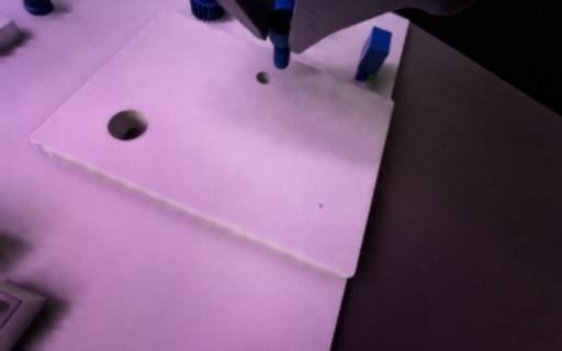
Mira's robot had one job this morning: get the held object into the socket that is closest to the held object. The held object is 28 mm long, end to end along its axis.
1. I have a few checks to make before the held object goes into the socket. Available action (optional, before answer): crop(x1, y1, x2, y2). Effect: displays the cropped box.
crop(210, 0, 350, 140)
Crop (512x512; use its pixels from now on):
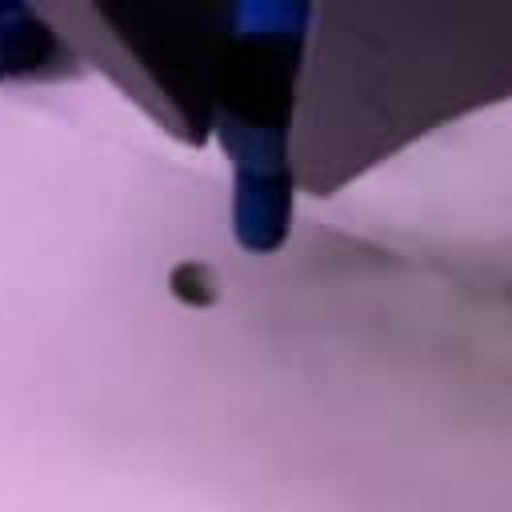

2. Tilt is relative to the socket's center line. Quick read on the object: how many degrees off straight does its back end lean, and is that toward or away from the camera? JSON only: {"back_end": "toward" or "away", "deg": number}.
{"back_end": "toward", "deg": 16}

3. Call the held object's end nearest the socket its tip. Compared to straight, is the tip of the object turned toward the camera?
No

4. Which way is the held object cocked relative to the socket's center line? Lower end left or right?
Right

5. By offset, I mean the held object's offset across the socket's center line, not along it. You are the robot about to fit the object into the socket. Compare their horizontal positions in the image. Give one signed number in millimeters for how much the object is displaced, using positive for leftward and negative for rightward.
-7.8 mm

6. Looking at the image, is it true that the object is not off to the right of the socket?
No

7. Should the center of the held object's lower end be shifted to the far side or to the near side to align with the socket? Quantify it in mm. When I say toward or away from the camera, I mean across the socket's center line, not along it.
Near side, 1.2 mm
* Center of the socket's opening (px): (199,283)
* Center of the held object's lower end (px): (261,227)
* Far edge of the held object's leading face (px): (264,201)
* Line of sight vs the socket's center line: 46°
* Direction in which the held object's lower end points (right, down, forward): [-0.04, 0.15, 0.99]

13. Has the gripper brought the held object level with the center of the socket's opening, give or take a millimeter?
No
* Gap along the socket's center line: 11.1 mm
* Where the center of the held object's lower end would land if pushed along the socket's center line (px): (250,286)
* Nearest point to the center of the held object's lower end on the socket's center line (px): (206,223)
